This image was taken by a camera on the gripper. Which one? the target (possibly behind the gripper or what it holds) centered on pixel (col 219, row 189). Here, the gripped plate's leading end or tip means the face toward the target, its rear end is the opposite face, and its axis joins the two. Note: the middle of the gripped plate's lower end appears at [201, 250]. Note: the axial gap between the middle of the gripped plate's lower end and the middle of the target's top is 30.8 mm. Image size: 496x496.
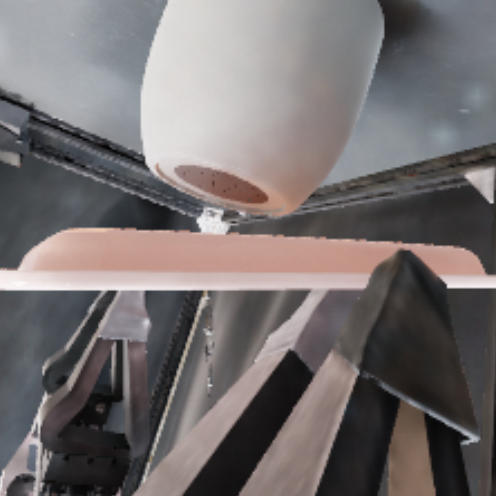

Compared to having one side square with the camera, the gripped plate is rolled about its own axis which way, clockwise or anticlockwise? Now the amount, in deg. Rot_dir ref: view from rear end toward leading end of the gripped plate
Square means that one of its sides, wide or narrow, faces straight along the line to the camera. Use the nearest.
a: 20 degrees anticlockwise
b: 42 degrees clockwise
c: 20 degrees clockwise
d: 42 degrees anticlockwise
c
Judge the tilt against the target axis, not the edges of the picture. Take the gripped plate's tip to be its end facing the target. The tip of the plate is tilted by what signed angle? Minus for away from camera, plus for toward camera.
+4°
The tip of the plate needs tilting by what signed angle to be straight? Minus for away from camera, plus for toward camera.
-4°
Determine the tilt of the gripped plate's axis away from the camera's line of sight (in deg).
88 degrees
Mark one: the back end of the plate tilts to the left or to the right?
right
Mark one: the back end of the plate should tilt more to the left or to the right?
left
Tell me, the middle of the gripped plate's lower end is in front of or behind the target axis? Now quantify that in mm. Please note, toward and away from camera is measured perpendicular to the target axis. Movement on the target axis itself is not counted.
Hard to tell from this view: somewhere between 27.0 mm in front and 8.0 mm in front. A closer look or another angle would help.
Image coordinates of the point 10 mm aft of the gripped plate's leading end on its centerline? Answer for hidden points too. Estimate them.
[199, 275]
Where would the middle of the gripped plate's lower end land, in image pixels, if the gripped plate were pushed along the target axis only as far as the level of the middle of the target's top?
[224, 183]
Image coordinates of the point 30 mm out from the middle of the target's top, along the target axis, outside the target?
[198, 251]
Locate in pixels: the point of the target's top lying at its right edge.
[293, 213]
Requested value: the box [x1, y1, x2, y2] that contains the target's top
[146, 155, 293, 216]
